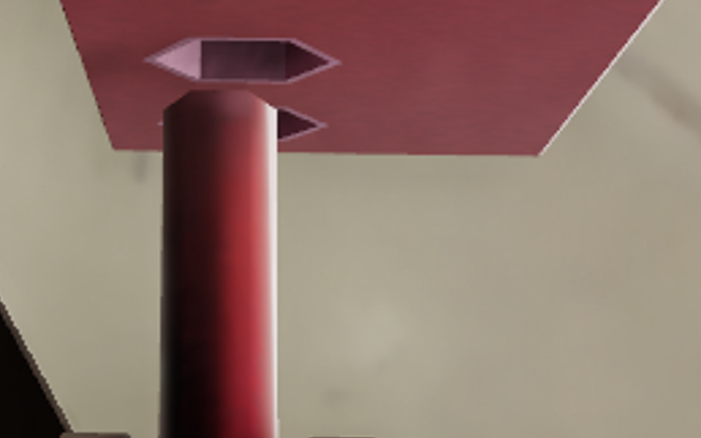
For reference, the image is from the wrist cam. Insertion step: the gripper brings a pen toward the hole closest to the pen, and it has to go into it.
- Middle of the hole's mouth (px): (242, 61)
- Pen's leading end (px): (219, 90)
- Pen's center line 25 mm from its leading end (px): (218, 351)
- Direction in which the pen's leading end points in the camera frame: [0.00, -0.96, 0.28]
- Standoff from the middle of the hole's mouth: 2.8 mm
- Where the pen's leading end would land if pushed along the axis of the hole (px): (220, 60)
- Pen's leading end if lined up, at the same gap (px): (241, 90)
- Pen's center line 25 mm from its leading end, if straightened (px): (215, 360)
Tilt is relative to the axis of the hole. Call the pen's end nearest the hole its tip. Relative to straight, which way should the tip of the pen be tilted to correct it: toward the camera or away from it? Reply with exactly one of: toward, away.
toward
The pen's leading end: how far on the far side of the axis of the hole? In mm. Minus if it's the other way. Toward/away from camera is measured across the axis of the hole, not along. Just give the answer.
-0.1
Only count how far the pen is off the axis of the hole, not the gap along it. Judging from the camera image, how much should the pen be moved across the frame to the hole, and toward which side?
2.0 mm toward the right
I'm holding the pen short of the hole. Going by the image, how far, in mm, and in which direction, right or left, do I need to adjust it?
2.0 mm, right
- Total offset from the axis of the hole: 2.0 mm
